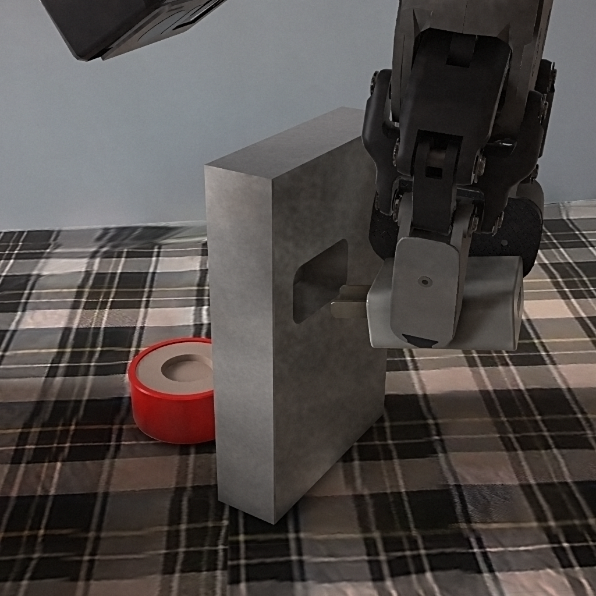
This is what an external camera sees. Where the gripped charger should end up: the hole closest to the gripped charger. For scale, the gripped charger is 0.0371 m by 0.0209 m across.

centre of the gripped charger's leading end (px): (335, 301)
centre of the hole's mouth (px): (321, 280)
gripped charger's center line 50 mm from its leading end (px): (477, 301)
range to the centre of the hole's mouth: 32.5 cm
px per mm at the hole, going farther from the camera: 1.3
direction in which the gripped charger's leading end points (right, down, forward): [-0.95, 0.00, 0.32]
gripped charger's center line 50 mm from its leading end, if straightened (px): (466, 338)
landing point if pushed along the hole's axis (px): (314, 295)
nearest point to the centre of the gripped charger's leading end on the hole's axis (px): (342, 286)
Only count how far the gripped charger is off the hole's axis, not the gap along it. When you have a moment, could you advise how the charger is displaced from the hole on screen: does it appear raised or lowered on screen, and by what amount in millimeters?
Lowered, 5.8 mm
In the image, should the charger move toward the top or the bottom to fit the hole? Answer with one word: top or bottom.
top
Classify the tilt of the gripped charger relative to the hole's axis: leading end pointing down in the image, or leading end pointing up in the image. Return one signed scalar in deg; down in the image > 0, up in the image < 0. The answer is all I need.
14.9
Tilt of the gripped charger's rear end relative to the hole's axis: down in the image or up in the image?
up
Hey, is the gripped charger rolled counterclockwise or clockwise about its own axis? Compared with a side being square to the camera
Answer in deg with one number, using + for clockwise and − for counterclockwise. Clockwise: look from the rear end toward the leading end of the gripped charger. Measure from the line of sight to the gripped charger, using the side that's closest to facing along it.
-26.3
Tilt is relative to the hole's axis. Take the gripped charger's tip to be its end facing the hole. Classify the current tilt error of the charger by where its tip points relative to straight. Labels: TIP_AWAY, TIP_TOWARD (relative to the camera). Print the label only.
TIP_TOWARD
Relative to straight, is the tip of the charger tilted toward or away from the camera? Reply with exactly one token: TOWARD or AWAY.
TOWARD
